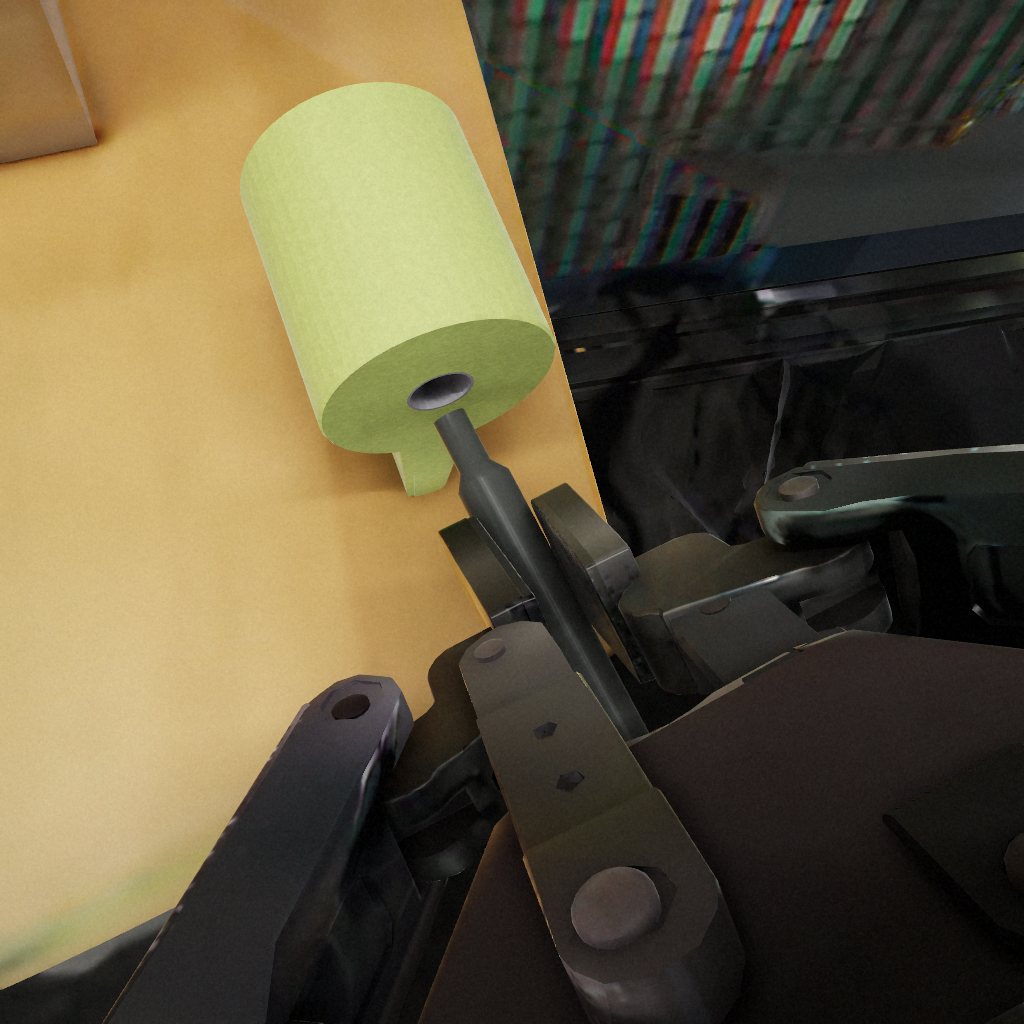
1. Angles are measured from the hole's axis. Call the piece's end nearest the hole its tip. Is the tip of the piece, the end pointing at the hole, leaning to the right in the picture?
No

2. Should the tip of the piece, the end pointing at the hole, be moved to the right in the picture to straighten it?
Yes

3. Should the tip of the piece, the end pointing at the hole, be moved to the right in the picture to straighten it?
Yes

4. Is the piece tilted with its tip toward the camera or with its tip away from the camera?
It's tilted 12° with its tip toward the camera.

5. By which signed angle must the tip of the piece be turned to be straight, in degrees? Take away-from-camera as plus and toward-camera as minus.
+12°

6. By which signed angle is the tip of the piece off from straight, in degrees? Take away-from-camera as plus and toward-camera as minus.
-12°

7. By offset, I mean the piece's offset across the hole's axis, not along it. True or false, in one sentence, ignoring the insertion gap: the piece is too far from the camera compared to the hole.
False, it is not too far from the camera.

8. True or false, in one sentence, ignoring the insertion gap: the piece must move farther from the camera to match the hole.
True, it must move farther from the camera.
